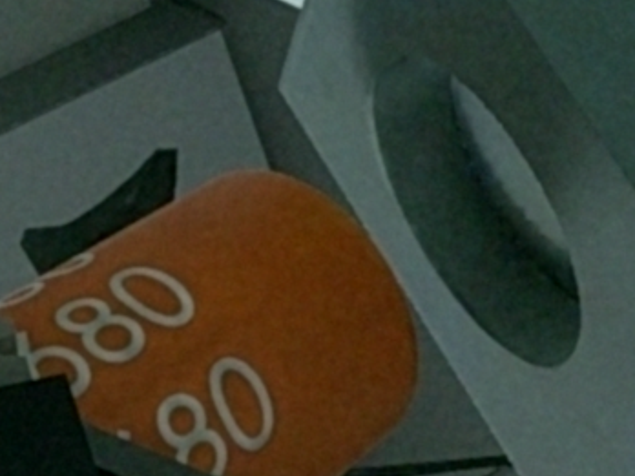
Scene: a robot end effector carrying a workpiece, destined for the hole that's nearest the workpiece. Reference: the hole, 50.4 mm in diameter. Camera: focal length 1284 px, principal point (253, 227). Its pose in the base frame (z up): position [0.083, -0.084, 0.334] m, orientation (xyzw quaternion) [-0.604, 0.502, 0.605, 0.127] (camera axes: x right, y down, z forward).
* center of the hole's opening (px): (468, 213)
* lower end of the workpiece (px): (294, 309)
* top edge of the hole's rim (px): (383, 63)
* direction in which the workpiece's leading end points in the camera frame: [0.65, -0.40, 0.64]
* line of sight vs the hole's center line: 68°
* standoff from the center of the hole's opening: 27.6 mm
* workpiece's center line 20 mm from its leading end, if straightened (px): (178, 373)
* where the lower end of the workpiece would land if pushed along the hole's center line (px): (445, 226)
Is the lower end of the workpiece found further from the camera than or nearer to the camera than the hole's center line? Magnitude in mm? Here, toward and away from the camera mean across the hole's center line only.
10.7 mm further
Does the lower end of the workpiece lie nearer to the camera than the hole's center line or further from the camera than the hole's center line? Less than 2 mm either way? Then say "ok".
further
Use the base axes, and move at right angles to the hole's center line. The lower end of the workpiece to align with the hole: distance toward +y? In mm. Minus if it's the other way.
-7.9
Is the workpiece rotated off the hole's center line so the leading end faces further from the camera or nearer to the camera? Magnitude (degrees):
26° further
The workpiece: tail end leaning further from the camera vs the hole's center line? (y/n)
no
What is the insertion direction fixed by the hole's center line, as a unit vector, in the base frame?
[0.00, 0.00, -1.00]
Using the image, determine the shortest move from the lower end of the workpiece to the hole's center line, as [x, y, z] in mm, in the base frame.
[7.3, -7.9, 0.0]
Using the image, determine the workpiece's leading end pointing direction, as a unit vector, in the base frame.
[-0.24, 0.38, -0.89]
